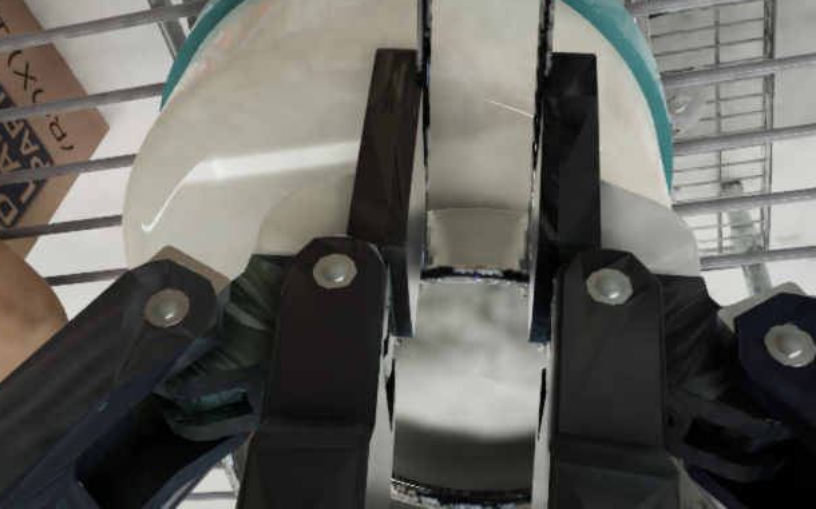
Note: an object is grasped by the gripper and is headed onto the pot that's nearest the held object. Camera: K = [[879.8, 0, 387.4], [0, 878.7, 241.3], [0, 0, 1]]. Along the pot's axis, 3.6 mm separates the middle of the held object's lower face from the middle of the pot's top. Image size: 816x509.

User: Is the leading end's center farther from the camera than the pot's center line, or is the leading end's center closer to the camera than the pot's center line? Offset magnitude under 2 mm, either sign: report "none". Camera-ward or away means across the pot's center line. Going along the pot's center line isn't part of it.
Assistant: farther
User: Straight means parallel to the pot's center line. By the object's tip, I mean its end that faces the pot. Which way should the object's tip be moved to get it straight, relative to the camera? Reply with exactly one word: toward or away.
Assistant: toward
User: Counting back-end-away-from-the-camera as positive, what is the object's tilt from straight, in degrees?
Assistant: -4.0 degrees
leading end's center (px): (473,370)
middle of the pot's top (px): (385,305)
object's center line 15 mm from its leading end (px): (471,422)
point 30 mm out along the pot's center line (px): (365,417)
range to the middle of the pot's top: 18.7 cm
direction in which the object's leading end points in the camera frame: [0.11, -0.59, 0.80]
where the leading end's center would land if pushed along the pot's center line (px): (474,357)
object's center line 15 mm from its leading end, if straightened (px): (469,425)
